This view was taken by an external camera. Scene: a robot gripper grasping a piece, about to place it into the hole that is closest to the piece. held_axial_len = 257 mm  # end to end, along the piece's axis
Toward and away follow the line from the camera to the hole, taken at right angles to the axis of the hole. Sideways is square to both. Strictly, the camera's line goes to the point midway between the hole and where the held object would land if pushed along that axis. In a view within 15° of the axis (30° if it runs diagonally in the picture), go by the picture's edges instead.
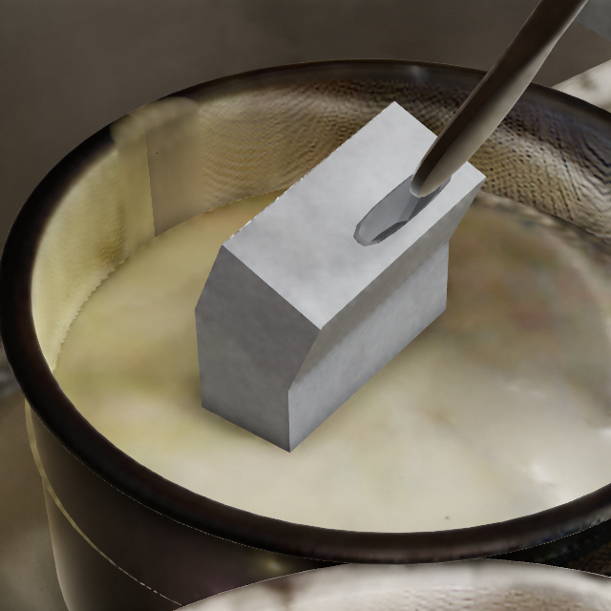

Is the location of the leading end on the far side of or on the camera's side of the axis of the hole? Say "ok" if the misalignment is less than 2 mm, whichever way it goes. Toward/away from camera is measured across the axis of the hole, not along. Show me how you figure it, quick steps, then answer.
Leading end at (429, 184), hole at (404, 202)
Gap along the axis ≈ 26.3 mm
Pushed straight in, it lands at (399, 238)
Its miss has a component of 34.3 px towards the camera
Scale that way ≈ 2.67 px/mm
Offset = 34.3 / 2.67 = 12.8 mm
=> Camera's side

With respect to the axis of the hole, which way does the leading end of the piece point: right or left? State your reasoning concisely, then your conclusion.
Leading end at (429, 184)
50 mm back along its center line: (510, 76)
If it were straight, that would be at (495, 65)
The difference has a component of 18.2 px right
At about 4.03 px/mm, that's 18.2 / 4.03 = 4.5 mm
Its back end leans asin(4.5 / 50) = 5° that way, so its leading end points left
=> Left

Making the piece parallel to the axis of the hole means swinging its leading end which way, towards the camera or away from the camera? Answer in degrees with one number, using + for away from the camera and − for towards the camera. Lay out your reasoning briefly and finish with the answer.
Leading end at (429, 184)
50 mm back along its center line: (510, 76)
If it were straight, that would be at (495, 65)
The difference has a component of 1.4 px towards the camera
At about 2.81 px/mm, that's 1.4 / 2.81 = 0.5 mm
Its back end leans asin(0.5 / 50) = 1° that way, so its leading end points away from the camera
=> -1
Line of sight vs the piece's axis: 42°
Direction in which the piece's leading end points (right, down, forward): [-0.35, 0.48, 0.80]
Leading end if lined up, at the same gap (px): (434, 147)
